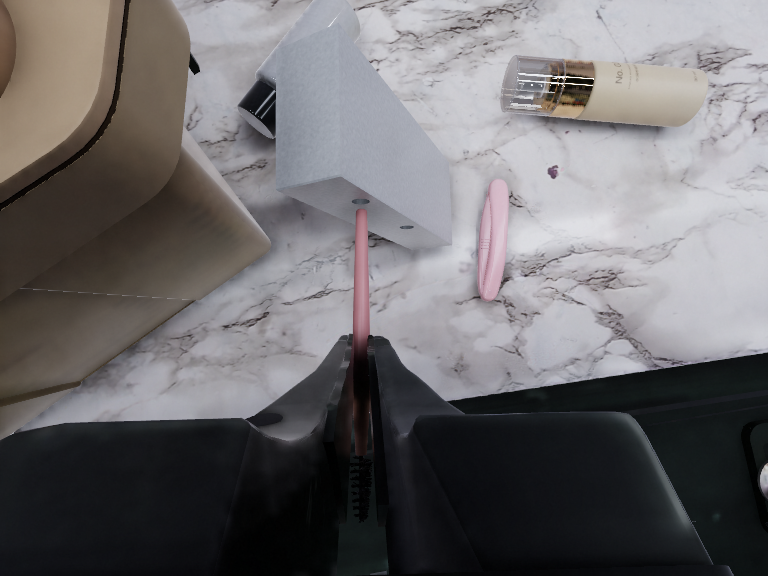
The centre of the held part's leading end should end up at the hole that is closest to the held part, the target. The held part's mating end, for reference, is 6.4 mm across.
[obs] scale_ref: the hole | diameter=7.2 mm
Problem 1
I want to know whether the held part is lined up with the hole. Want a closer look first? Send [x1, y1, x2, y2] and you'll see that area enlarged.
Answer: [300, 180, 430, 310]
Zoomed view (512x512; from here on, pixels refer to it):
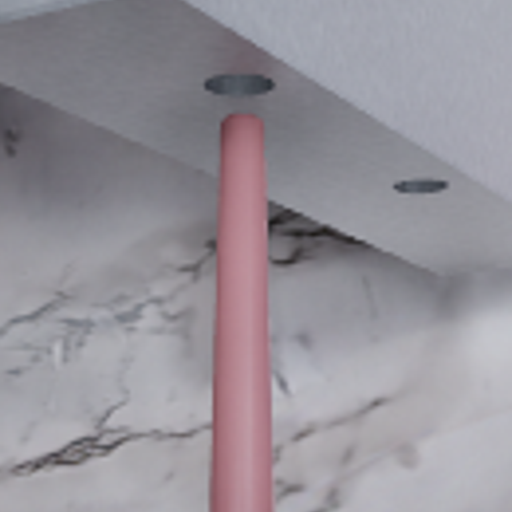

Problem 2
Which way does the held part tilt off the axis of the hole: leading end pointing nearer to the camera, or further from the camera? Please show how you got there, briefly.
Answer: If it were straight, the held part would be seen about 73° from end-on
It's seen about 68° from end-on
Its back end leans 73 - 68 = 5° nearer to the camera, so its leading end points further from the camera
=> Further

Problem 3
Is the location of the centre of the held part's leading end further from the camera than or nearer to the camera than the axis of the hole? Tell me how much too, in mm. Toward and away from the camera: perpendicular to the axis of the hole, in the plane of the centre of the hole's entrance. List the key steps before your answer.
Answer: Leading end at (242, 118), hole at (239, 85)
Gap along the axis ≈ 1.5 mm
Pushed straight in, it lands at (242, 104)
Its miss has a component of 19.4 px further from the camera
Scale that way ≈ 3.08 px/mm
Offset = 19.4 / 3.08 = 6.3 mm
=> Further, 6.3 mm

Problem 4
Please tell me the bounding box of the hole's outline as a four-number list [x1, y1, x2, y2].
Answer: [203, 73, 274, 96]

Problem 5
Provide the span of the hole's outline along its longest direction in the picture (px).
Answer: 71 px

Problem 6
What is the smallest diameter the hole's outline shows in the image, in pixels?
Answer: 23 px

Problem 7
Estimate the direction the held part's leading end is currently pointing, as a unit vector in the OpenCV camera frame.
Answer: [-0.01, -0.98, 0.18]

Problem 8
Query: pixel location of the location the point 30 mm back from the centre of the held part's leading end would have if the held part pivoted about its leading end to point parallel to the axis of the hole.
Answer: (248, 401)

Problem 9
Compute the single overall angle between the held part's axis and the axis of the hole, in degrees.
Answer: 5°
